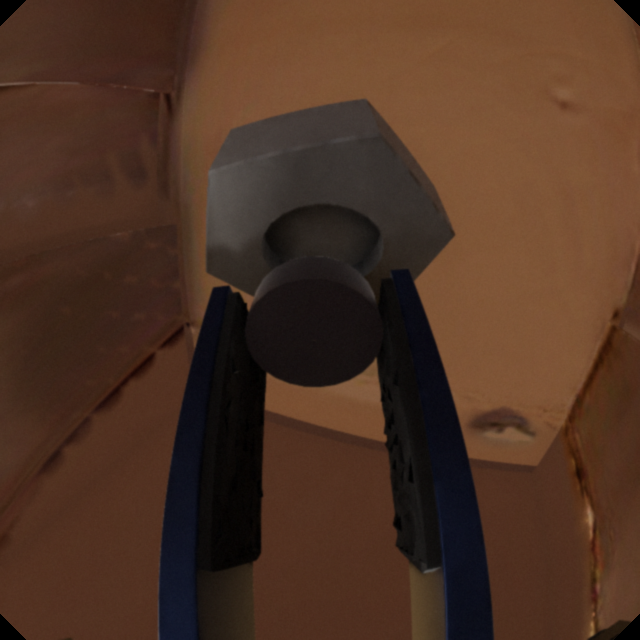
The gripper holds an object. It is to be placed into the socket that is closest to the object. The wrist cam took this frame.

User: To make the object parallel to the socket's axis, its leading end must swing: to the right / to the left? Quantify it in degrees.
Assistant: 0°
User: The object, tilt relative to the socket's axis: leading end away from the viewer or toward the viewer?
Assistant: away
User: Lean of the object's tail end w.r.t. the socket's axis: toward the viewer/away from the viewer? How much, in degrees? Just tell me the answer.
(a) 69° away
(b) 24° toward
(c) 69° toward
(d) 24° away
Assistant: b
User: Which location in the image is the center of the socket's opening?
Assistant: (322, 252)
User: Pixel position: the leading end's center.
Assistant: (314, 311)
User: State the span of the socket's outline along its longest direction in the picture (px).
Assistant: 123 px
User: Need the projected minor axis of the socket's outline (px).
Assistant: 84 px
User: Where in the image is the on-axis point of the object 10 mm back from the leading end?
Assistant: (313, 339)
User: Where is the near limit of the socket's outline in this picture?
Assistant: (323, 203)
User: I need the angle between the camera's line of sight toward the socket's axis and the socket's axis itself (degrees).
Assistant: 47°
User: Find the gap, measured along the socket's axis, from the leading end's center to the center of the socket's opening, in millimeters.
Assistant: 18.5 mm
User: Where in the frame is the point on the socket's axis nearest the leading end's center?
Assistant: (323, 311)
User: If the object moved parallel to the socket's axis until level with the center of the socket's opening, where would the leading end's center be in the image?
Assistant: (315, 251)
